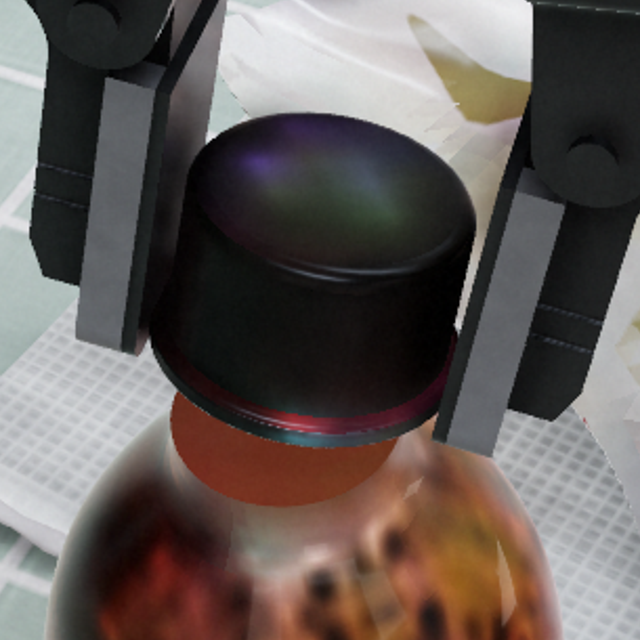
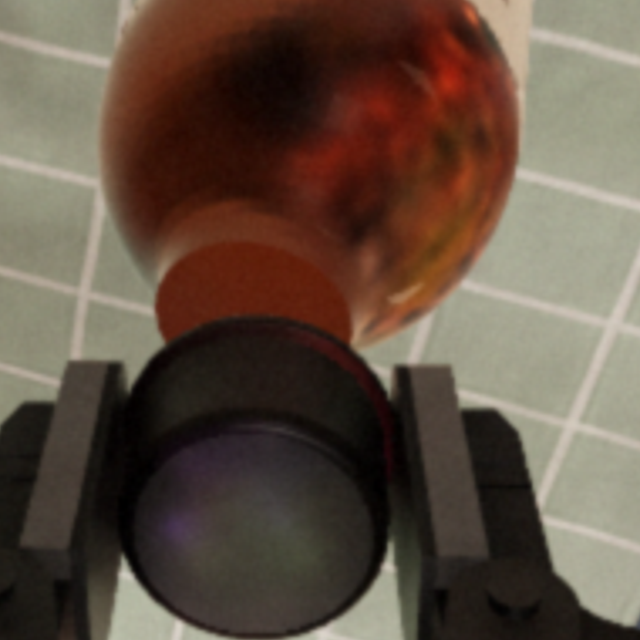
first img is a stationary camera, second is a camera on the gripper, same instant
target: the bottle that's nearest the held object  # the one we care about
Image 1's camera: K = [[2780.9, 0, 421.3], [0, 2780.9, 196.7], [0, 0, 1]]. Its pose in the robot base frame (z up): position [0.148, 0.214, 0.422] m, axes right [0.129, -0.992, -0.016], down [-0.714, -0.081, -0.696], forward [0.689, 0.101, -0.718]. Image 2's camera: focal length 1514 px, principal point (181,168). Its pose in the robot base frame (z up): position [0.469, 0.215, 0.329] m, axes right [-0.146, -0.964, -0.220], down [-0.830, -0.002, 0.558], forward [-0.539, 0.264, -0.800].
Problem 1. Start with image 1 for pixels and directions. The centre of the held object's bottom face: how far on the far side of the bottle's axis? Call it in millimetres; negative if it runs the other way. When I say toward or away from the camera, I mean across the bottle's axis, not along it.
-5
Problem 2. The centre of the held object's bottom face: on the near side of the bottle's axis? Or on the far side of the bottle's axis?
near side
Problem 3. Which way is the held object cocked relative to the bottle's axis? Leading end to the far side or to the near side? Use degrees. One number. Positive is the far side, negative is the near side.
-10
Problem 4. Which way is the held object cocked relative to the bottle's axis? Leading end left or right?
left
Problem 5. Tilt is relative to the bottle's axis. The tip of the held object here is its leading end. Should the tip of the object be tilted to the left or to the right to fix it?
The tip should be tilted to the right.
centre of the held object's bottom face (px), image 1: (304,346)
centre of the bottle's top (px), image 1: (286,414)
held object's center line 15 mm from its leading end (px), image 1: (325,234)
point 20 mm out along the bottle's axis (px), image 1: (277,295)
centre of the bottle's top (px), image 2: (252,322)
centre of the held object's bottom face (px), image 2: (259,435)
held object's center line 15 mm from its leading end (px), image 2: (254,505)
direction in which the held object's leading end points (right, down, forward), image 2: [0.08, -0.37, 0.93]
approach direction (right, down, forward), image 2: [0.22, -0.56, 0.80]
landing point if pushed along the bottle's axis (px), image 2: (281,346)
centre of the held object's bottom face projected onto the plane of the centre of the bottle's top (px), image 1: (311,444)
